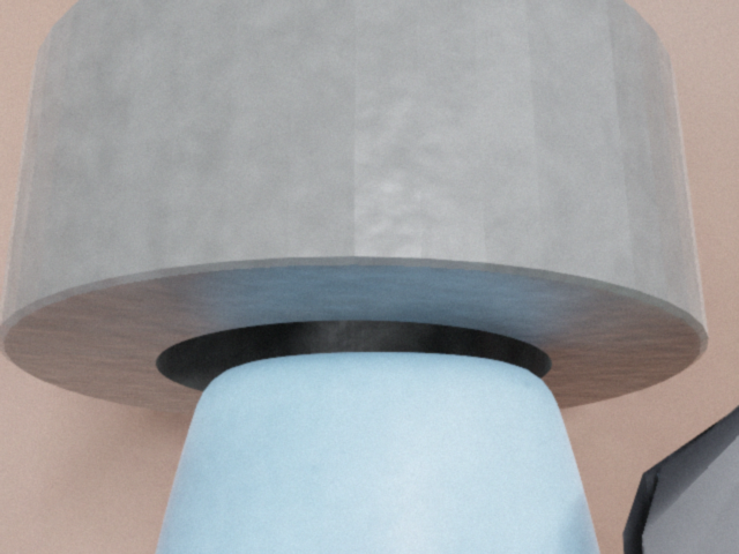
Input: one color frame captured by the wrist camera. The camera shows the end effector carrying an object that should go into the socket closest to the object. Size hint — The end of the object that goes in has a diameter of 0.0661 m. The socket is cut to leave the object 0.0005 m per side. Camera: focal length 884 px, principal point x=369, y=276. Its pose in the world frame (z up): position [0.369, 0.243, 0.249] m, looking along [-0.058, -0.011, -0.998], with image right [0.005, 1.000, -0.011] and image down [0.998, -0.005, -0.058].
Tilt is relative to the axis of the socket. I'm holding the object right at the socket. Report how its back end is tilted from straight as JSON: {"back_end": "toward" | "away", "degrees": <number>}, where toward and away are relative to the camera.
{"back_end": "away", "degrees": 5}
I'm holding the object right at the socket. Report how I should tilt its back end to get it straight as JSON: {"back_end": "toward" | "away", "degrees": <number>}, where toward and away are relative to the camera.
{"back_end": "toward", "degrees": 5}
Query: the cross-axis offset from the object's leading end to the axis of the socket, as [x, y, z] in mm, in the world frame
[3.5, -4.0, -13.0]
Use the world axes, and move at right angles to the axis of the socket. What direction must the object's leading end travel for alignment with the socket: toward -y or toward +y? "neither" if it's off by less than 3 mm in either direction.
-y
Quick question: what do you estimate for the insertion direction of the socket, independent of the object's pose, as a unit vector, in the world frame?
[-0.97, 0.00, -0.26]
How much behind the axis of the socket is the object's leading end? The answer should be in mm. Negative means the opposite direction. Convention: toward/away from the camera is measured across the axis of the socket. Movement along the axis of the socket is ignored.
-13.5
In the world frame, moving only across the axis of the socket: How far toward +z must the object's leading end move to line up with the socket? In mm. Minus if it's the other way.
-13.0
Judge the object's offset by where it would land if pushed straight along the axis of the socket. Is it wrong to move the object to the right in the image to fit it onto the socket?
Yes
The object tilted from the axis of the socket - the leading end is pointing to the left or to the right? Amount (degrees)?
0°
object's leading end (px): x=377, y=371
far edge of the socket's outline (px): x=356, y=407
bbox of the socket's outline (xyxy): [157, 320, 551, 406]
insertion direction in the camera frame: [0.00, -0.95, 0.32]
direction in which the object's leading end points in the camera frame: [0.00, -0.97, 0.24]
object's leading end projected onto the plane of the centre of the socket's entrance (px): x=377, y=354
